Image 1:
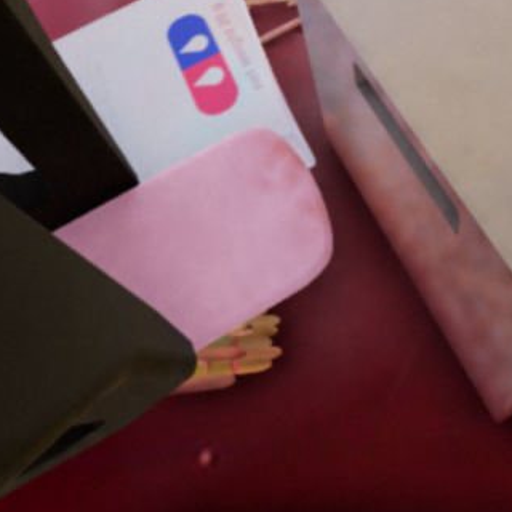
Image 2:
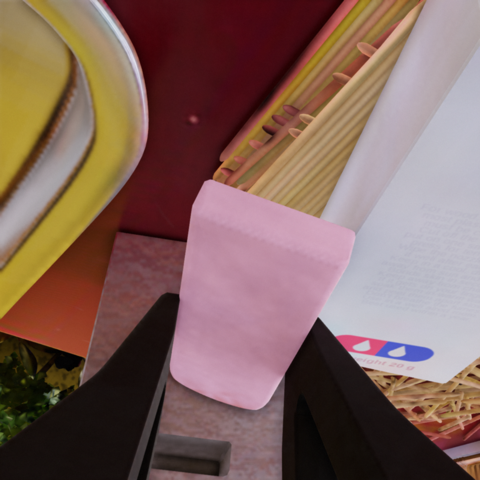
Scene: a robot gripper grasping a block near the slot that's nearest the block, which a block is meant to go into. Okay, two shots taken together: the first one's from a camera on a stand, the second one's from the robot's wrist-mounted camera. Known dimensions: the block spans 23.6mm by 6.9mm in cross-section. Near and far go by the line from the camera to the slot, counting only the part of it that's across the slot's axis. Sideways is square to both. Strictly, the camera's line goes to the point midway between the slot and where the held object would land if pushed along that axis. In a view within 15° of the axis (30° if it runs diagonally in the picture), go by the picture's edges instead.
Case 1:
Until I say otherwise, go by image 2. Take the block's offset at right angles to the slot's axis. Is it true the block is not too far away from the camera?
No
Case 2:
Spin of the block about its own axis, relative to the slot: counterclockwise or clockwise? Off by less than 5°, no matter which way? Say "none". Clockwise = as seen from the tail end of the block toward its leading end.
clockwise
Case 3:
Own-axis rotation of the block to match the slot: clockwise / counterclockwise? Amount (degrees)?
counterclockwise, 14°
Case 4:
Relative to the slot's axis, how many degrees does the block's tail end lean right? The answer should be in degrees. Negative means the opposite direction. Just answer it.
-1
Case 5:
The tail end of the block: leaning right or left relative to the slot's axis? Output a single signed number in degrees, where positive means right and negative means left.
-1
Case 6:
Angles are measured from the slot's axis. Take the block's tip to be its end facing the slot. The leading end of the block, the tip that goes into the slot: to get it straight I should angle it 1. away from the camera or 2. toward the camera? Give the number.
1
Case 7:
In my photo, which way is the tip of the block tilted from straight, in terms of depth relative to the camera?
Toward the camera
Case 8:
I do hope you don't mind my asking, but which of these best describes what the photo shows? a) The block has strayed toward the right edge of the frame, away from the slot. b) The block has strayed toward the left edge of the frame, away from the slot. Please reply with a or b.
a
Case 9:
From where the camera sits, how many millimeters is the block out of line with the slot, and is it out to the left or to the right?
3 mm, to the right
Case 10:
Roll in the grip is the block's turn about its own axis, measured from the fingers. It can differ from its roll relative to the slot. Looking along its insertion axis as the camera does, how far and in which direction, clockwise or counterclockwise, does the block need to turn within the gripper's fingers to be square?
It needs to turn 14° counterclockwise in the fingers.
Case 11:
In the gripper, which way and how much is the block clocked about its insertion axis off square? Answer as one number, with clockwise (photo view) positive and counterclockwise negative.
14°
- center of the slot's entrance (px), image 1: [401, 140]
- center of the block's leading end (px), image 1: [313, 180]
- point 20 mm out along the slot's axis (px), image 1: [270, 212]
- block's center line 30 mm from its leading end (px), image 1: [137, 280]
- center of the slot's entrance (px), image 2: [179, 453]
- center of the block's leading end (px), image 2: [217, 387]
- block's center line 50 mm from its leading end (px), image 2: [254, 278]
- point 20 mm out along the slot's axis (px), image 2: [186, 430]
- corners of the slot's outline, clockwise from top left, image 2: [130, 429], [231, 441], [228, 477], [123, 465]
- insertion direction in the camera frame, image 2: [-0.16, 0.54, 0.82]
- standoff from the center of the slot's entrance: 1.2 cm
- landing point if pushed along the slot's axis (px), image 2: [211, 403]
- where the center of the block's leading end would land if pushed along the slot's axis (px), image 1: [380, 143]
